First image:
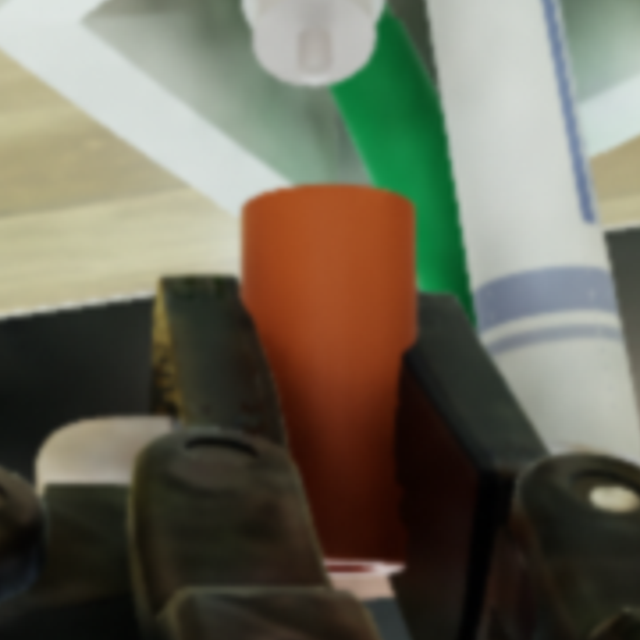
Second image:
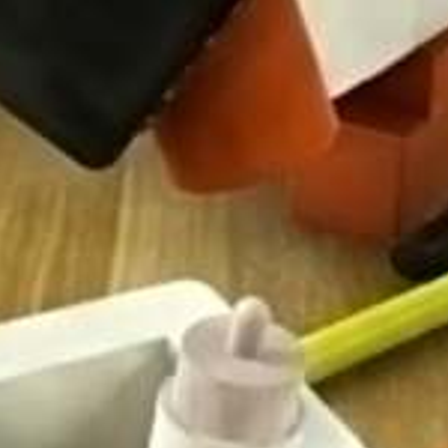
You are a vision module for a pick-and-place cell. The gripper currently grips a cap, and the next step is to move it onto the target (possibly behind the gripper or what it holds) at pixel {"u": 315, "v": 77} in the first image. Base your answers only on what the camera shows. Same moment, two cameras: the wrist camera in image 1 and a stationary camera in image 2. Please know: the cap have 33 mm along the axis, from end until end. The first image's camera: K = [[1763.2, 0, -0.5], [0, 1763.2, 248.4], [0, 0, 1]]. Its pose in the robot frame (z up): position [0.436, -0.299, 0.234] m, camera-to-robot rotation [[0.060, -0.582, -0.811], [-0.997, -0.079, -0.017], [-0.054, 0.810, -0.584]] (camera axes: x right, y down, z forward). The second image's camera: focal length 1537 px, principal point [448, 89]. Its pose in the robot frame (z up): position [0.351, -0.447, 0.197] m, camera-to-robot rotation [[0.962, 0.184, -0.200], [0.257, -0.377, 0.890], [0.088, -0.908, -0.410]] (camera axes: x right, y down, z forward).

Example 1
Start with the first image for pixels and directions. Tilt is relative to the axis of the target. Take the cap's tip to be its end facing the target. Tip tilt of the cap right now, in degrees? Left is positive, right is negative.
-3°
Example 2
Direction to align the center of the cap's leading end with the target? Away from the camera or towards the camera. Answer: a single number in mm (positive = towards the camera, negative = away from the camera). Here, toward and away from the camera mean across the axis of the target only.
0.3
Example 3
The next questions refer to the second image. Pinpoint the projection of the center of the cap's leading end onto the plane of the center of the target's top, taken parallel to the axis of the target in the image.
[248, 303]
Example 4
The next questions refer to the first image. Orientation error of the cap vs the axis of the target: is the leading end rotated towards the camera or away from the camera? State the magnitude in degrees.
21° towards
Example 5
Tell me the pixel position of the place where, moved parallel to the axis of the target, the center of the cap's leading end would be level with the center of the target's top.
[318, 79]
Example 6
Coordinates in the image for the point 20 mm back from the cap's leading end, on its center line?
[328, 422]
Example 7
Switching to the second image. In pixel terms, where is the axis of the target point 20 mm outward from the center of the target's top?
[259, 109]
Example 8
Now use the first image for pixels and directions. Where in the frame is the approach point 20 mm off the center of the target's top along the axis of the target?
[326, 243]
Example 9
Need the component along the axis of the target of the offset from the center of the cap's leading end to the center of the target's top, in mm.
15.8
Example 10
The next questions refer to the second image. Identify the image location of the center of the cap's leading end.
[254, 153]
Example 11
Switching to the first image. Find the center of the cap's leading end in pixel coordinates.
[327, 208]
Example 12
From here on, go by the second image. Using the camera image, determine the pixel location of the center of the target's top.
[251, 302]
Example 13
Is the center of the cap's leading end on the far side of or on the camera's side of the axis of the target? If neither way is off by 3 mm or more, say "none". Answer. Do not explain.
none
